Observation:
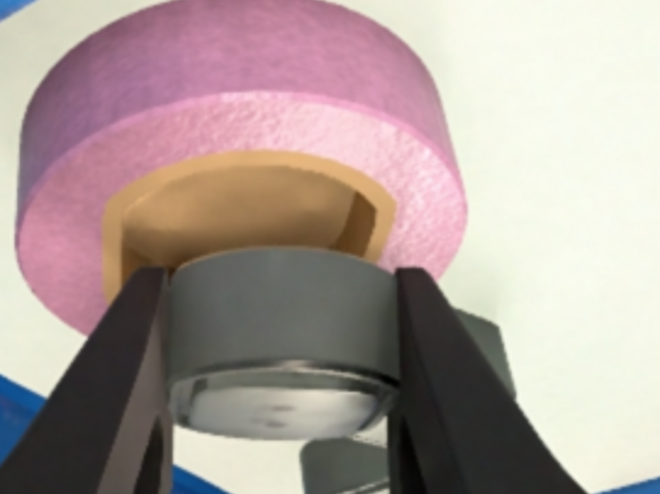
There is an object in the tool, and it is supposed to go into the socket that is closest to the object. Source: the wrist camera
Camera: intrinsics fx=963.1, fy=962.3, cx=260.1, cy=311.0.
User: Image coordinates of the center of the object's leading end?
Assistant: (280, 295)

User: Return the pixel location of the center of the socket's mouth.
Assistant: (244, 257)

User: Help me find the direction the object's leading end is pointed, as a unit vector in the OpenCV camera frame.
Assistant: [0.01, -0.93, 0.37]

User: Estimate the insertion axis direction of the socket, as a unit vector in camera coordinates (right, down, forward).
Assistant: [-0.09, -0.85, 0.53]

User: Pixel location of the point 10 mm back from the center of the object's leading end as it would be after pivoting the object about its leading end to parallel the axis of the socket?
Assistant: (290, 375)

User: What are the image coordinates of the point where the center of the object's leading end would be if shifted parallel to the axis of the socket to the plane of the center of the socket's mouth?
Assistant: (276, 266)

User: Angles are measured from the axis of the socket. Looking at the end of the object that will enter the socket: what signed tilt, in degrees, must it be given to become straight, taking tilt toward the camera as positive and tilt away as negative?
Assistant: -10°

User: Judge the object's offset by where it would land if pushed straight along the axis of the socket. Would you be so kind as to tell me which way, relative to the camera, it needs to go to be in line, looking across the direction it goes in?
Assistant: Toward the camera

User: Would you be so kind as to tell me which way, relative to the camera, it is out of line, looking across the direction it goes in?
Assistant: Away from the camera
